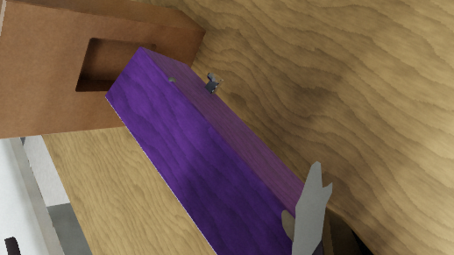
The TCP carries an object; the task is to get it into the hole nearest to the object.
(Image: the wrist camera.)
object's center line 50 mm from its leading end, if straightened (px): [207, 148]
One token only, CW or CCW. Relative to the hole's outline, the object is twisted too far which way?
CW
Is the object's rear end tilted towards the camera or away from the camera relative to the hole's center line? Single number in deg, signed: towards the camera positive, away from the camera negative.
-6
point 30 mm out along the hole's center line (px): [144, 101]
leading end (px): [148, 78]
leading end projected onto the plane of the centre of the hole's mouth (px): [130, 57]
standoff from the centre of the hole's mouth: 0.020 m
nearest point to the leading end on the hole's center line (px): [135, 89]
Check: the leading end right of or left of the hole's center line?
right
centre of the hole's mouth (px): [117, 66]
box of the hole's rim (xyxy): [74, 37, 157, 91]
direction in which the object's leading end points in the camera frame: [-0.63, -0.59, 0.51]
